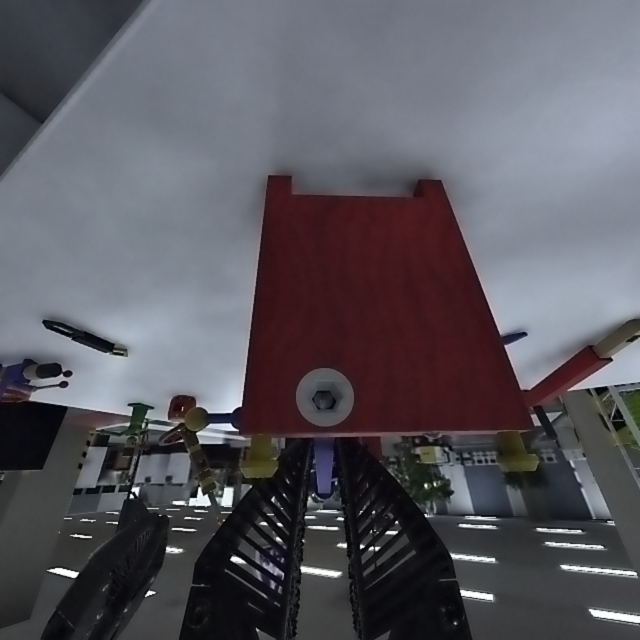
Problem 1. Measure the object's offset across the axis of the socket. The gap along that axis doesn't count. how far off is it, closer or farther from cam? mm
farther, 5 mm
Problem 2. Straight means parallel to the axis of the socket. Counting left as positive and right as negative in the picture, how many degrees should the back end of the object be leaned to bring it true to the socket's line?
6°
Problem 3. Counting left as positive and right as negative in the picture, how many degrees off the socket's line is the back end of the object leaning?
-6°
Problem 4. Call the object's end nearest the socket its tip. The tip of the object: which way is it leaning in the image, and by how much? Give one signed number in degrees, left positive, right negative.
6°
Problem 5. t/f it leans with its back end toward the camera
true
